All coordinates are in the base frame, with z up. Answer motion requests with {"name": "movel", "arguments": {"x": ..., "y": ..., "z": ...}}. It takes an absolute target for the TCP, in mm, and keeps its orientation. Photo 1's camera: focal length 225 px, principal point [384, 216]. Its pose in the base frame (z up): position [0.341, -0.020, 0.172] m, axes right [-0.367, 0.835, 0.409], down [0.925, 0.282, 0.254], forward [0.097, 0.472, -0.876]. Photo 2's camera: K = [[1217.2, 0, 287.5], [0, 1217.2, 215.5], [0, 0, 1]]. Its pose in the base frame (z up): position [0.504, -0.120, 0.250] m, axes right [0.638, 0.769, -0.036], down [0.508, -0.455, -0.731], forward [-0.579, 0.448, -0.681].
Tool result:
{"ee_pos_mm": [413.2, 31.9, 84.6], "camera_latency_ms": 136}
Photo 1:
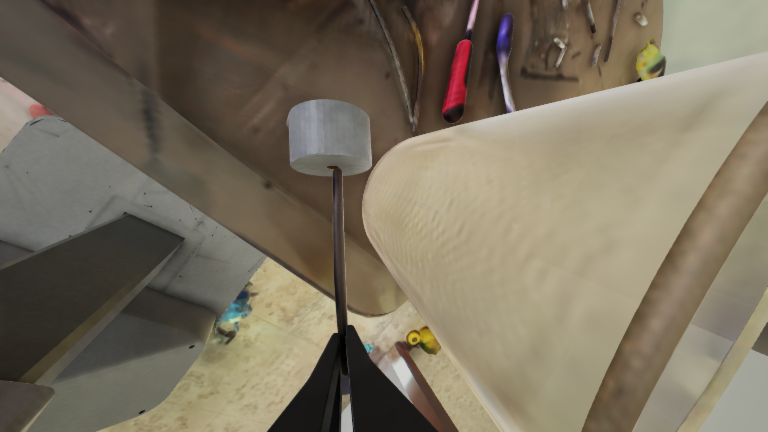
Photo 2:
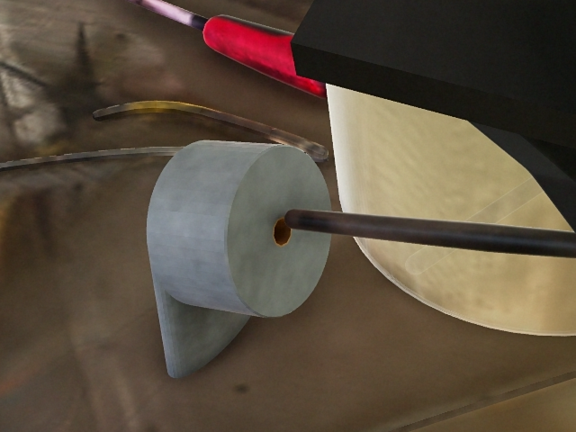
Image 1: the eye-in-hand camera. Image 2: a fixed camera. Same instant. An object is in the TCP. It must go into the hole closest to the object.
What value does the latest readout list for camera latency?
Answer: 136 ms

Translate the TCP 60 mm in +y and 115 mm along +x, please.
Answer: {"name": "movel", "arguments": {"x": 528.2, "y": 91.9, "z": 84.6}}
